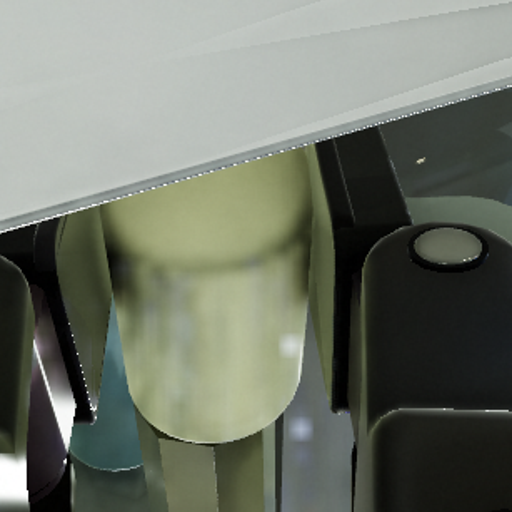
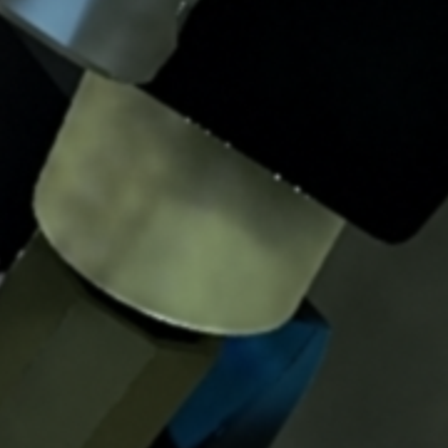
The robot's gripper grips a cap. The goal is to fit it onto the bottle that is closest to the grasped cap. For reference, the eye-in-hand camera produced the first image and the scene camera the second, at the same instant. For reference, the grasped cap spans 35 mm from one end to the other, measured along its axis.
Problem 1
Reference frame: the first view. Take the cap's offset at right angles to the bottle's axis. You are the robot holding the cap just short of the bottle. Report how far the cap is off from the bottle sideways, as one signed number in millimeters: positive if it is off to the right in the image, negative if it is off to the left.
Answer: +1.7 mm
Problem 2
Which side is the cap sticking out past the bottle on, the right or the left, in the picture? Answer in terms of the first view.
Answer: right
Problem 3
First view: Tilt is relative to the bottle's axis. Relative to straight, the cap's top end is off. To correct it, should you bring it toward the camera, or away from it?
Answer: away
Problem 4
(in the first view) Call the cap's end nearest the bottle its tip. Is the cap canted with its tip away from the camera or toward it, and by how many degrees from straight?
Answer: Tip away from the camera, 11.1°
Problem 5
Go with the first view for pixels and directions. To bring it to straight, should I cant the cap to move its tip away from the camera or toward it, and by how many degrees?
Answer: Tip toward the camera, 11.1°
